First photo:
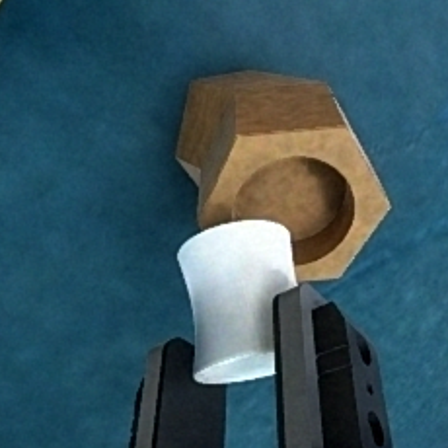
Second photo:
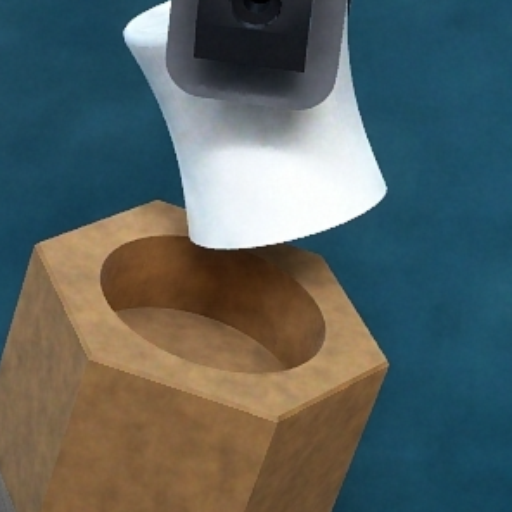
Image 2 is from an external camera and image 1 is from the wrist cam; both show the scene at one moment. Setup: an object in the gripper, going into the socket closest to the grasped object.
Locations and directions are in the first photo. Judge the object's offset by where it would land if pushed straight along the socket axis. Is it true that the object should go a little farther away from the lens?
No

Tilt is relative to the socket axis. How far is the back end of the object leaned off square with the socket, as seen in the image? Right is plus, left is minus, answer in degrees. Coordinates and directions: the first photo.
7°

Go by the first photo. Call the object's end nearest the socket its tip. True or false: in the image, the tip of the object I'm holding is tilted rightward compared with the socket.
False

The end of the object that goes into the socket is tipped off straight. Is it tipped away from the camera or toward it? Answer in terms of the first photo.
toward

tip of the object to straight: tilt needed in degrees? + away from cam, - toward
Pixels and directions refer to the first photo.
+33°
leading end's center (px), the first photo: (234,248)
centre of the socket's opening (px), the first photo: (293,215)
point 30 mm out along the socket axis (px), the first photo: (308,287)
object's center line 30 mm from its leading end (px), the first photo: (259,364)
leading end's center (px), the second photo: (287,210)
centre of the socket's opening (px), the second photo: (214,302)
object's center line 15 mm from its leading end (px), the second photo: (261,109)
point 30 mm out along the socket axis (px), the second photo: (278,116)
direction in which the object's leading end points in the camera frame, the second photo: [0.22, 0.92, 0.31]
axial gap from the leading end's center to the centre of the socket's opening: 8.8 mm
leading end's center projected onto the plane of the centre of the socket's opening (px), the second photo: (269,261)
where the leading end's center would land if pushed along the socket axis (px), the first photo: (233,230)

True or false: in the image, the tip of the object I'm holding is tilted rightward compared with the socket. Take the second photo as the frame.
True

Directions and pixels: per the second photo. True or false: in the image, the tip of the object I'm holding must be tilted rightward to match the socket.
False

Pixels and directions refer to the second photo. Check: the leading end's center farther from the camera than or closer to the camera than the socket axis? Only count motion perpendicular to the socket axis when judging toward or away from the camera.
farther
